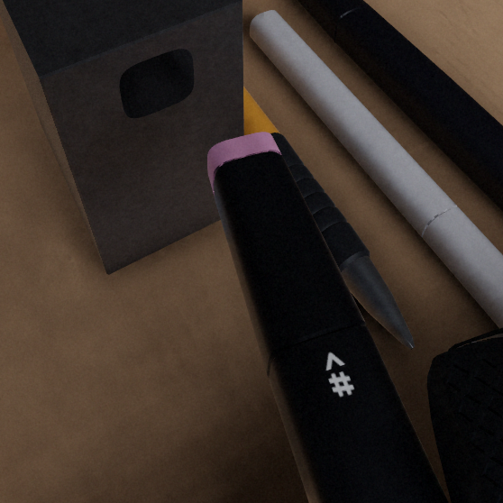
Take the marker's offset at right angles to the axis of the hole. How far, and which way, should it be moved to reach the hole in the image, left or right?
6 mm left
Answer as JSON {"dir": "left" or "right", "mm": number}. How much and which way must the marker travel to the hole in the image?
{"dir": "left", "mm": 6}
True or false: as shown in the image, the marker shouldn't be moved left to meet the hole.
False
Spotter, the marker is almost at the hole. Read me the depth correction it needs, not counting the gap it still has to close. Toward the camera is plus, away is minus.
+2 mm
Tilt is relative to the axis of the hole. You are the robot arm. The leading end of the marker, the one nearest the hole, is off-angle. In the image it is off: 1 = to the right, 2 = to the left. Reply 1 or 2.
1
